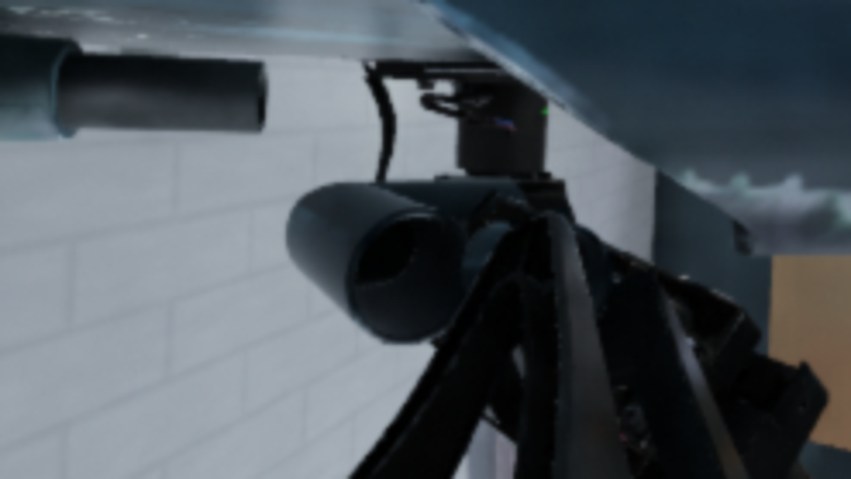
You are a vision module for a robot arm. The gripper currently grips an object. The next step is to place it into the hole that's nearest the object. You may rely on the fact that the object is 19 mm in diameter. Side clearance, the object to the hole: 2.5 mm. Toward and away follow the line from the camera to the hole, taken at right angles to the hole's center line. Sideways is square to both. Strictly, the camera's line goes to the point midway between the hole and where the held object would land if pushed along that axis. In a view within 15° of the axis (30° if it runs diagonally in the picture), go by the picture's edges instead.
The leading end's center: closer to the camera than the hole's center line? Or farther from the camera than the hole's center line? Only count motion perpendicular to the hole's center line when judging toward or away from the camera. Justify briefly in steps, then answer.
Leading end at (498, 269), hole at (414, 277)
Gap along the axis ≈ 3.9 mm
Pushed straight in, it lands at (489, 265)
Its miss has a component of 60.8 px farther from the camera
Scale that way ≈ 4.26 px/mm
Offset = 60.8 / 4.26 = 14.3 mm
Answer: Farther
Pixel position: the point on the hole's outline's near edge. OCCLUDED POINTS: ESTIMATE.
(364, 251)
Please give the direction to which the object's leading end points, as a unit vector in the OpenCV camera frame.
[-0.62, 0.14, 0.77]
